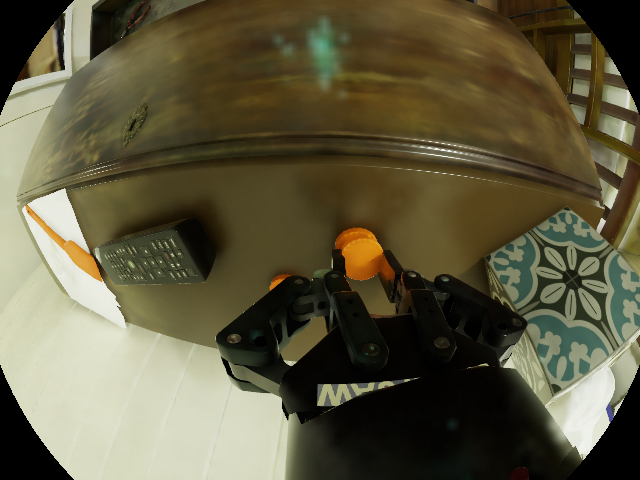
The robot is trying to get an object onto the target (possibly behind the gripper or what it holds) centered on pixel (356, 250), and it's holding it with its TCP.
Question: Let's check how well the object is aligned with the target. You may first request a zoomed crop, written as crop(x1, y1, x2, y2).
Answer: crop(300, 190, 410, 300)
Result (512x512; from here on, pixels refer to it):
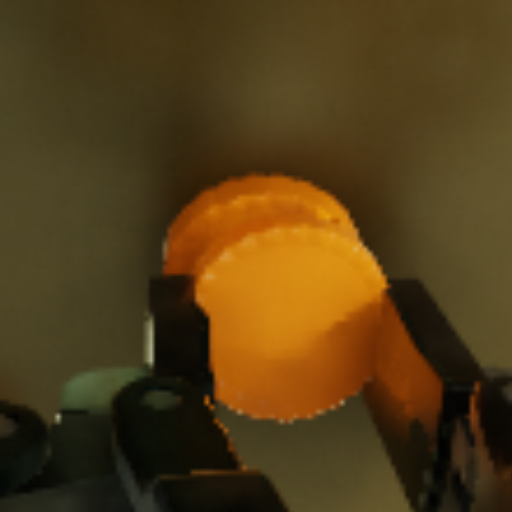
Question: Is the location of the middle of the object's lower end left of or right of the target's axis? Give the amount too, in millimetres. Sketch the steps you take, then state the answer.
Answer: Leading end at (283, 310), target at (263, 282)
Gap along the axis ≈ 5.2 mm
Pushed straight on, it lands at (281, 289)
Its miss has a component of 17.7 px right
Scale that way ≈ 6.31 px/mm
Offset = 17.7 / 6.31 = 2.8 mm
Answer: Right, 2.8 mm
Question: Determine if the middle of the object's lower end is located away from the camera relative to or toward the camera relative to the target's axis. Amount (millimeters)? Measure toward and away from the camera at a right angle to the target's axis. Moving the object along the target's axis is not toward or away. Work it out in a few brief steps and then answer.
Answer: Leading end at (283, 310), target at (263, 282)
Gap along the axis ≈ 5.2 mm
Pushed straight on, it lands at (281, 289)
Its miss has a component of 8.6 px away from the camera
Scale that way ≈ 5.06 px/mm
Offset = 8.6 / 5.06 = 1.7 mm
Answer: Away, 1.7 mm
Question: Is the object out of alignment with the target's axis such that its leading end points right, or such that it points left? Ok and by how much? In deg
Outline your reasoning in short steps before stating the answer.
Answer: Leading end at (283, 310)
10 mm back along its center line: (293, 337)
If it were straight, that would be at (287, 352)
The difference has a component of 7.2 px right
At about 6.79 px/mm, that's 7.2 / 6.79 = 1.1 mm
Its rear end leans asin(1.1 / 10) = 6° that way, so its leading end points left
Answer: Left, 6 degrees
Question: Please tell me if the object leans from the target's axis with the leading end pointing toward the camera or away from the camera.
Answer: Away
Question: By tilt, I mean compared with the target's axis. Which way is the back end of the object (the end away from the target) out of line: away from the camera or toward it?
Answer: Toward it
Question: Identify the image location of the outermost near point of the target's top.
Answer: (256, 196)
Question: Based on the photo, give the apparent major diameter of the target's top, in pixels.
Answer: 201 px
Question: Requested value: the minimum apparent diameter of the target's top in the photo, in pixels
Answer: 162 px
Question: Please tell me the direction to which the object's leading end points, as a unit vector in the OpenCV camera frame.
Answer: [0.02, -0.33, 0.94]
